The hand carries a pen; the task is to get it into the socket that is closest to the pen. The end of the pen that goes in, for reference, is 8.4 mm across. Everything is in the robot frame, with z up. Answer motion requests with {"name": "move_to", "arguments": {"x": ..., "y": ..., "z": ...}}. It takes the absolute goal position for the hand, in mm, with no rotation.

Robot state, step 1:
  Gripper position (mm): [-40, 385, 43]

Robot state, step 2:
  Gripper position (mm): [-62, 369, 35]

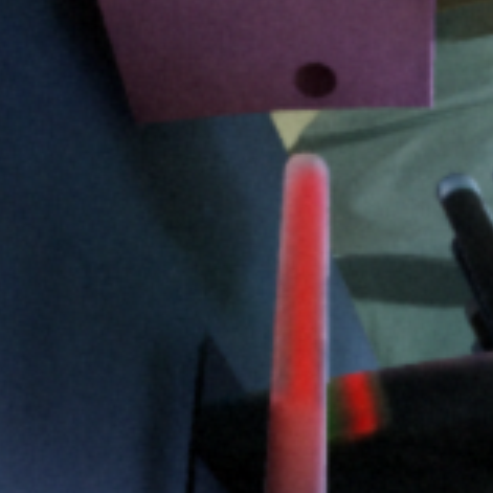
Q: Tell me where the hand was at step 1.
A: [-40, 385, 43]
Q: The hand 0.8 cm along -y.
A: {"name": "move_to", "arguments": {"x": -62, "y": 361, "z": 35}}
